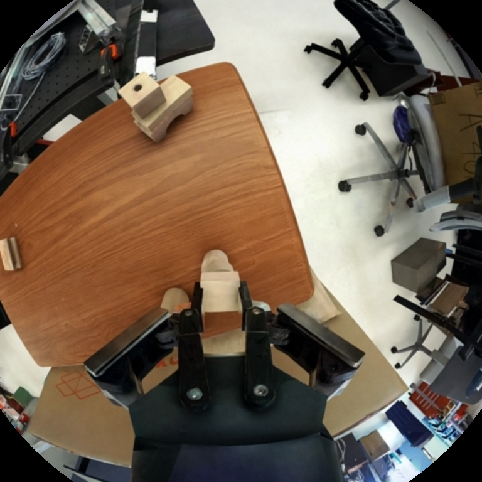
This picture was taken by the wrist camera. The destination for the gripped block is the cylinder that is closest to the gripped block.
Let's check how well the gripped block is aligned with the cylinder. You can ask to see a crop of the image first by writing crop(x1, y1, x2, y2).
crop(180, 230, 280, 330)
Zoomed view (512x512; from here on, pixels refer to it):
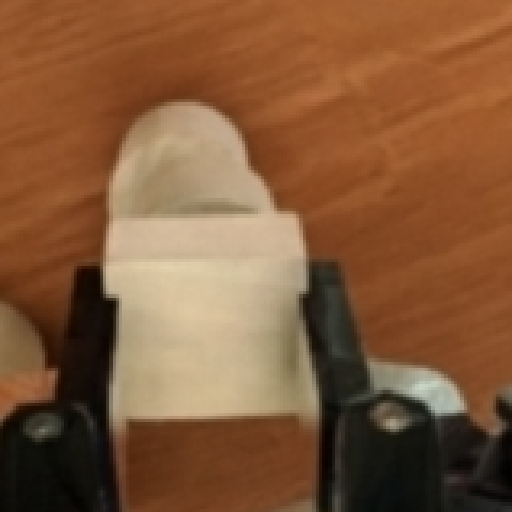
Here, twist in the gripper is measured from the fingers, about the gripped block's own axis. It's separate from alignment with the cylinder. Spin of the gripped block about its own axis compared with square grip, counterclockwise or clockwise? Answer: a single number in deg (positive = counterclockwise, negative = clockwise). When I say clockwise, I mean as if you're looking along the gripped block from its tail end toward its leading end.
2
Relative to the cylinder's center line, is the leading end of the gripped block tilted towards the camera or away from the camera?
towards
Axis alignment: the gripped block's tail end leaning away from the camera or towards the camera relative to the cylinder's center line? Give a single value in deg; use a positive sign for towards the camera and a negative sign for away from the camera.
-9
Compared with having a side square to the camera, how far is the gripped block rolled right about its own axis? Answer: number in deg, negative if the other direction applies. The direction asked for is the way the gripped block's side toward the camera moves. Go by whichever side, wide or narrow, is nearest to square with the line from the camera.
-1
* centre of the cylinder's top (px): (206,277)
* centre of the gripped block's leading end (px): (207,293)
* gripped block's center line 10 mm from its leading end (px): (208,326)
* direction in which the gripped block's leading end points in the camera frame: [-0.11, -0.31, 0.94]
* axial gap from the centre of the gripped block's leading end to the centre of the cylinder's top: 7.5 mm
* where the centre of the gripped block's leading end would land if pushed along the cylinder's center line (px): (206,276)
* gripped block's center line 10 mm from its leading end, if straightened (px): (208,317)
